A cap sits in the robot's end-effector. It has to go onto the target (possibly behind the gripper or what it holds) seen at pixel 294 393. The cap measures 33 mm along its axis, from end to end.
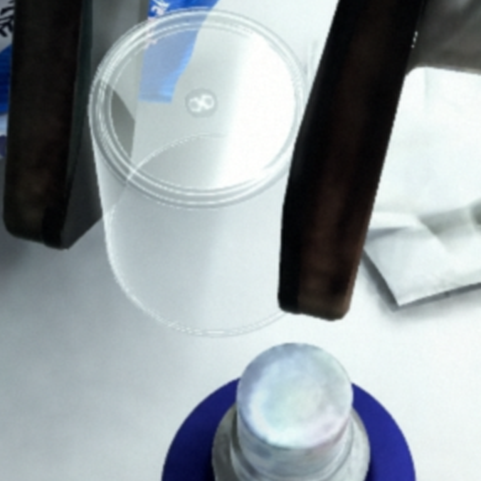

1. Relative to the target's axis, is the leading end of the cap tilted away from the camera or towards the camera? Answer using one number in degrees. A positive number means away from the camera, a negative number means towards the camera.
8
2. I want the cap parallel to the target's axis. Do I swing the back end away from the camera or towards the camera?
away
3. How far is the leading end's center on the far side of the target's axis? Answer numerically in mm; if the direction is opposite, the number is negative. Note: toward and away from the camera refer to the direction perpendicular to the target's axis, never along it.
10
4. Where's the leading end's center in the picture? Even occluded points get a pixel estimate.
(217, 232)
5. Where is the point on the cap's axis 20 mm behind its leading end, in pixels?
(208, 162)
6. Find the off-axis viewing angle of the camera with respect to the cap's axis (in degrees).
22
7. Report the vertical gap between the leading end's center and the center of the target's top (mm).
33
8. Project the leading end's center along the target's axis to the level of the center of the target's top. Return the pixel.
(229, 335)
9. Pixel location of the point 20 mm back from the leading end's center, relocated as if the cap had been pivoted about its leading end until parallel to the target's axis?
(207, 139)
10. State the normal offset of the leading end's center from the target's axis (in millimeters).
14
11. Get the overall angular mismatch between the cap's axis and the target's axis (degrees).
8
